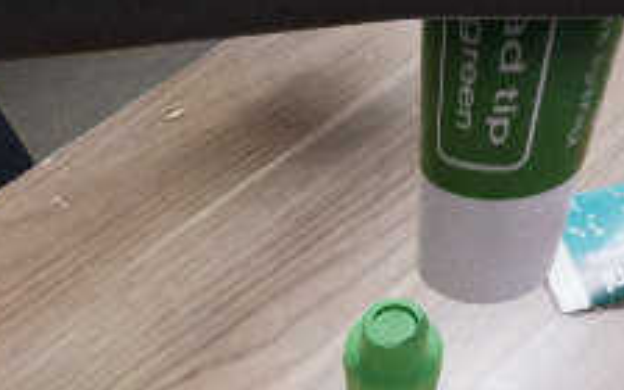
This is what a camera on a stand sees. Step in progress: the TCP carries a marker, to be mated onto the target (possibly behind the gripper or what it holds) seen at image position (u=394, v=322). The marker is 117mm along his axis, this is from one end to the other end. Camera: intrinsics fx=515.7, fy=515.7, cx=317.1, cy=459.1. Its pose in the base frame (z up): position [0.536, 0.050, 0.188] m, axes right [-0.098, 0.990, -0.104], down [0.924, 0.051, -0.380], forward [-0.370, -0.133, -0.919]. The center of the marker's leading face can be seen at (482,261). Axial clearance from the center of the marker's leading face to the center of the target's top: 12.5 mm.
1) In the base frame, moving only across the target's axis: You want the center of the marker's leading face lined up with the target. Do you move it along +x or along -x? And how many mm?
0.6 mm +x

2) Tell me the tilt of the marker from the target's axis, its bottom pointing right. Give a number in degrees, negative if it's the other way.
+3.7

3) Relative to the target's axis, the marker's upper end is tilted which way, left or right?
left
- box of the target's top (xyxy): [360, 295, 428, 351]

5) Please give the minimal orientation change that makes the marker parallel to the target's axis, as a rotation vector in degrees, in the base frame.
[-3, 9, 0]
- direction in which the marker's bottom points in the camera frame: [0.14, 0.52, 0.85]

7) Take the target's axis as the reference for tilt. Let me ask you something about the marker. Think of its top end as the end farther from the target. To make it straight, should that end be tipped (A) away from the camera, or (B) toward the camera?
B

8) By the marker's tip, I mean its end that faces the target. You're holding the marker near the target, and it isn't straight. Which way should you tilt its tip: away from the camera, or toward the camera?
away

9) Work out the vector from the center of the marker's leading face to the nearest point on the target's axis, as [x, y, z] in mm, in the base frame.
[0.6, -10.9, 0.0]
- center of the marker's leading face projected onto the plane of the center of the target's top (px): (466,320)
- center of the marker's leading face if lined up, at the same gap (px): (397,264)
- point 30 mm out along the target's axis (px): (404,139)
